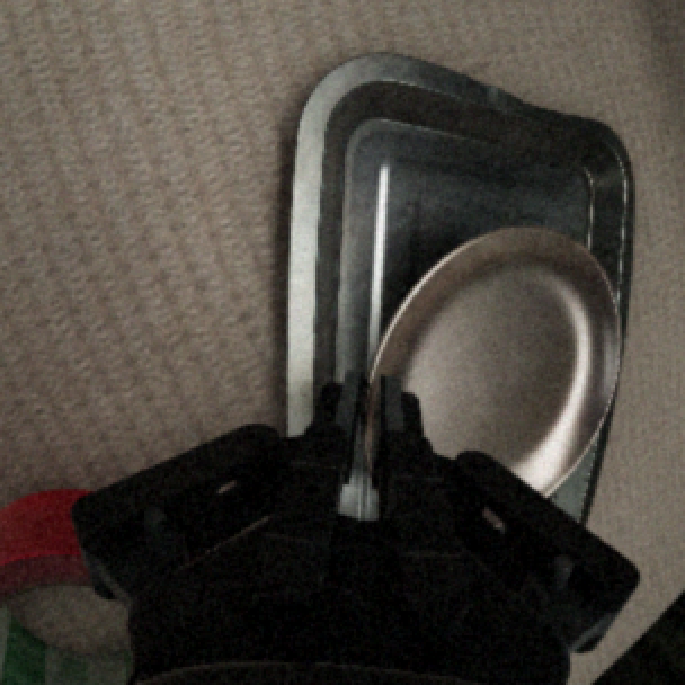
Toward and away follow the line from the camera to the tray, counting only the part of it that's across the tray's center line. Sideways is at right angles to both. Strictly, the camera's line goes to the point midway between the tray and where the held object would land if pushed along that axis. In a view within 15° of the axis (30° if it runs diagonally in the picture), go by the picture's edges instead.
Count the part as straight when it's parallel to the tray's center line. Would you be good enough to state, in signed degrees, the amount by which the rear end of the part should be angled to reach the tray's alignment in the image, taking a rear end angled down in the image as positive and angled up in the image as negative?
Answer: -4°
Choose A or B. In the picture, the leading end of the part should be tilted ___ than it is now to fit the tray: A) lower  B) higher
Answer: A
